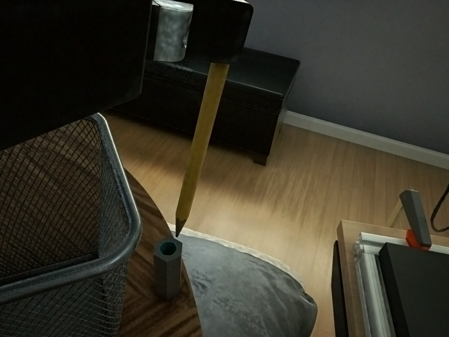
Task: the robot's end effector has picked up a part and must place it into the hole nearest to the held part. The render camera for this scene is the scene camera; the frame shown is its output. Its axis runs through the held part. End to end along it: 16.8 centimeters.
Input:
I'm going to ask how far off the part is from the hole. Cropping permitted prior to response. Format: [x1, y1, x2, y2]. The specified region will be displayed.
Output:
[130, 170, 230, 270]
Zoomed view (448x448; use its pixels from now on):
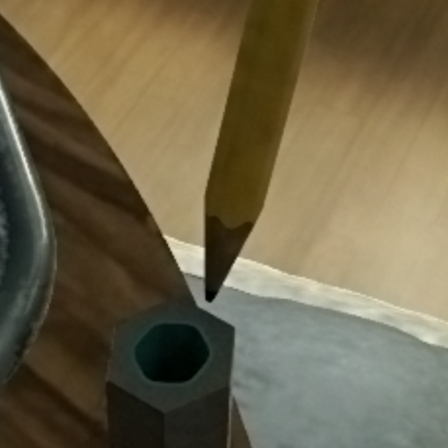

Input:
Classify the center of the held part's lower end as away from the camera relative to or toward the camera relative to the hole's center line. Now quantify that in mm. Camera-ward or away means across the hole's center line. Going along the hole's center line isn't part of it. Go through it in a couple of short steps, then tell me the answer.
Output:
Lower end at [208, 300], hole at [171, 352]
Gap along the axis ≈ 1.1 mm
Pushed straight in, it lands at [208, 305]
Its miss has a component of 46.2 px away from the camera
Scale that way ≈ 6.53 px/mm
Offset = 46.2 / 6.53 = 7.1 mm
Answer: away, 7.1 mm

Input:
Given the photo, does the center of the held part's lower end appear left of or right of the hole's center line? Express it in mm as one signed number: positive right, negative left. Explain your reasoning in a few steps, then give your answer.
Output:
Lower end at [208, 300], hole at [171, 352]
Gap along the axis ≈ 1.1 mm
Pushed straight in, it lands at [208, 305]
Its miss has a component of 36.2 px right
Scale that way ≈ 7.84 px/mm
Offset = 36.2 / 7.84 = 4.6 mm
Answer: 4.6

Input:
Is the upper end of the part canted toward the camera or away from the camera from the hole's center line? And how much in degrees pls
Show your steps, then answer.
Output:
Lower end at [208, 300]
30 mm back along its center line: [251, 131]
If it were straight, that would be at [213, 146]
The difference has a component of 17.5 px away from the camera
At about 6.34 px/mm, that's 17.5 / 6.34 = 2.8 mm
Its upper end leans asin(2.8 / 30) = 5° that way, so its lower end points toward the camera
Answer: away, 5 degrees

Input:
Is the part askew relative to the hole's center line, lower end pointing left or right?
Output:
left
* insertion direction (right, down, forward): [-0.11, 0.74, 0.67]
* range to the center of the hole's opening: 19.6 cm
